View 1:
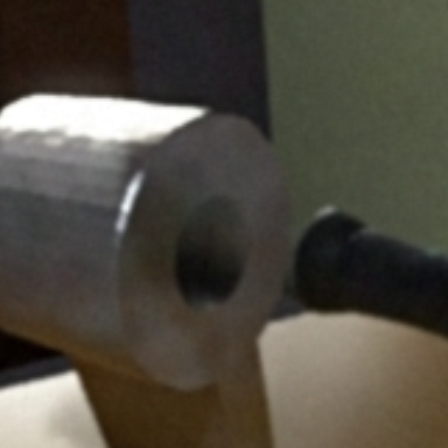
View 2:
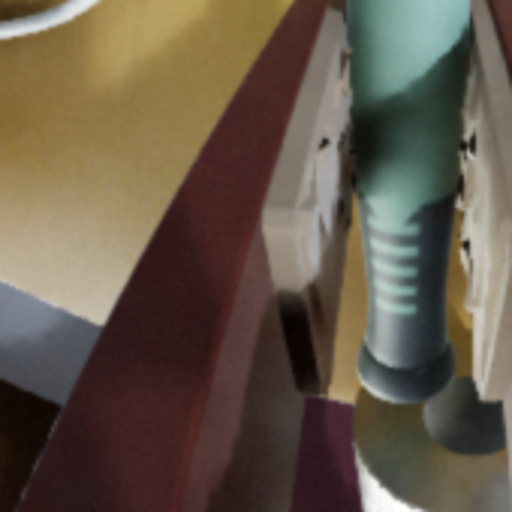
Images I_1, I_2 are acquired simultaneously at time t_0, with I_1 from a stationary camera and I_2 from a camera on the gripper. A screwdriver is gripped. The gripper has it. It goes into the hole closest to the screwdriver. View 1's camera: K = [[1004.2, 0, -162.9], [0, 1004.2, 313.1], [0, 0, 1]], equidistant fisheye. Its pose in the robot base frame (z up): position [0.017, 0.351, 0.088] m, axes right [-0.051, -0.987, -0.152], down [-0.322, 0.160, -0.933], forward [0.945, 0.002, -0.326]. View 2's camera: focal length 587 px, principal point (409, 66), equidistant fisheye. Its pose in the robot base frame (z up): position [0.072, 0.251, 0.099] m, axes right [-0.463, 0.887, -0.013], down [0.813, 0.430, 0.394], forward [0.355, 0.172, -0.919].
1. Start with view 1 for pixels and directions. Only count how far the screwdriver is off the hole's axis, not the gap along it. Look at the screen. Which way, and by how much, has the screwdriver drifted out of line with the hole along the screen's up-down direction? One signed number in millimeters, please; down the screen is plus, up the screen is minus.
-2.6 mm
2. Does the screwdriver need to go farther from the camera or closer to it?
Closer to the camera, by 10.8 mm.
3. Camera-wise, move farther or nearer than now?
Nearer
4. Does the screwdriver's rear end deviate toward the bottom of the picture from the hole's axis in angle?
yes
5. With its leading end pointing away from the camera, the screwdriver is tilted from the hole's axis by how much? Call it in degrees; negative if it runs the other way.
-1
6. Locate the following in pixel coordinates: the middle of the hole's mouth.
(213, 254)
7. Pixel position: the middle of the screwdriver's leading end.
(311, 257)
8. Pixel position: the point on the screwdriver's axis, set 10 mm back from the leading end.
(370, 273)
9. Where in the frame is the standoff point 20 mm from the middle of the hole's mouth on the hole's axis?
(331, 281)
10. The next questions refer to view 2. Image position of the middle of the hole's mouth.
(474, 414)
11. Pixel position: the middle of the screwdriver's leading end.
(406, 374)
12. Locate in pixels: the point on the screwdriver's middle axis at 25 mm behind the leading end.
(407, 251)
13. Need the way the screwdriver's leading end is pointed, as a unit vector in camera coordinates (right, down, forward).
[-0.01, 0.94, 0.35]
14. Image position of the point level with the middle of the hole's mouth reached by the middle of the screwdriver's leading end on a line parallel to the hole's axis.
(406, 406)
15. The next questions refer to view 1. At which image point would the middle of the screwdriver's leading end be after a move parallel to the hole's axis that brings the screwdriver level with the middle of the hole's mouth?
(259, 245)
